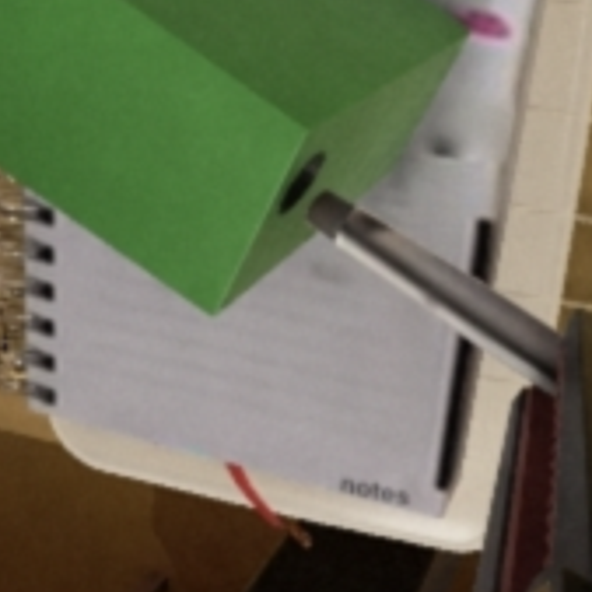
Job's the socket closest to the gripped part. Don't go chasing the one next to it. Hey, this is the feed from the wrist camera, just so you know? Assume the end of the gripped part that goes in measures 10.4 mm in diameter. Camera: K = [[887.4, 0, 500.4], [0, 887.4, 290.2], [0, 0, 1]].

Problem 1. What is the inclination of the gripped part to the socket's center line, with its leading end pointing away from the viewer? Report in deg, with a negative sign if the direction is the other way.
1
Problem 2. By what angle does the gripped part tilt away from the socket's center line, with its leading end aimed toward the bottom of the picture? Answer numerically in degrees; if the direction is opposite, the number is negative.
2
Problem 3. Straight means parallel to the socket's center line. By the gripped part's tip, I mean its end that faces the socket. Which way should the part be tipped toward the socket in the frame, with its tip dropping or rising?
rising
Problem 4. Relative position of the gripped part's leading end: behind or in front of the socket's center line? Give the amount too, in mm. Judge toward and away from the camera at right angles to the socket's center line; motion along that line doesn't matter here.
Unclear from this view: probably between 8.0 mm in front and 5.0 mm behind. I'd look again from closer, or from another side.
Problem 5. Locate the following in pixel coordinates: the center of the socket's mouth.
(302, 183)
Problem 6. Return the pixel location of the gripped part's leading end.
(314, 203)
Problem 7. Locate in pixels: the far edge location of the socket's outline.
(308, 188)
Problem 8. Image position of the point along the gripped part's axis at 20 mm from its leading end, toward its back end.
(405, 263)
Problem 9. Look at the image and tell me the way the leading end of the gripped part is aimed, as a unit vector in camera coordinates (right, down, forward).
[-0.83, -0.55, 0.00]
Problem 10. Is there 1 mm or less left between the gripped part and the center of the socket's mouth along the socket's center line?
no
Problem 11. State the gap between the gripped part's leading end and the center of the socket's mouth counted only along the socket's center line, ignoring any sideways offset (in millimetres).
5.5 mm
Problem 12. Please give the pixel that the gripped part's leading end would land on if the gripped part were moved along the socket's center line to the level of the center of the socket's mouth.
(290, 186)
